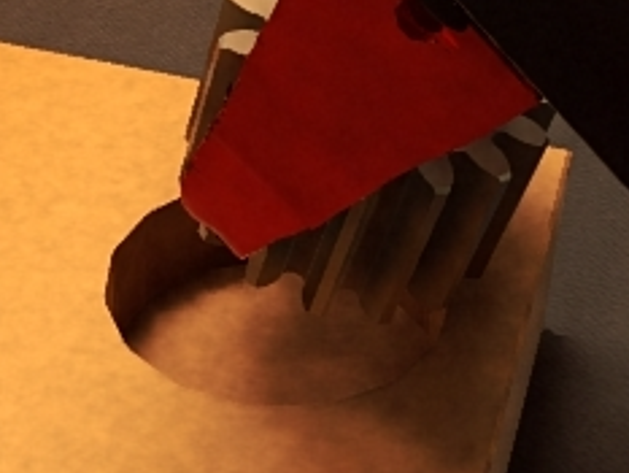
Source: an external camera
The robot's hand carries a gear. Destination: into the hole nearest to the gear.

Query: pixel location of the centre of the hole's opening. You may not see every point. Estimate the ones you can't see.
(278, 285)
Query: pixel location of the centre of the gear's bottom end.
(339, 195)
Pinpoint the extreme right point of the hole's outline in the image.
(449, 293)
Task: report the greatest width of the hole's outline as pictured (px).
344
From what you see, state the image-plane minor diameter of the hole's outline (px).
226
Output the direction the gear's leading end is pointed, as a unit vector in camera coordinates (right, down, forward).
[-0.28, 0.58, 0.76]
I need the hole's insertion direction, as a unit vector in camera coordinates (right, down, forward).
[-0.07, 0.71, 0.70]
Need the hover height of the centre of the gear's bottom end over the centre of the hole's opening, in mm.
8.1
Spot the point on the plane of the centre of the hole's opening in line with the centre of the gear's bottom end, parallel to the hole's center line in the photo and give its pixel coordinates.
(336, 242)
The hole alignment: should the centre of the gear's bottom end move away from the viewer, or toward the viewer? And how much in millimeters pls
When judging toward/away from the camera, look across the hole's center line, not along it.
9.0 mm toward
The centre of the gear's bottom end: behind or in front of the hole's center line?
Behind
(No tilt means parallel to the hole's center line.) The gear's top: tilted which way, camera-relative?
Toward the camera.
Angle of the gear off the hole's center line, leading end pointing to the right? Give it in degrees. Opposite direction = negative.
-12.3
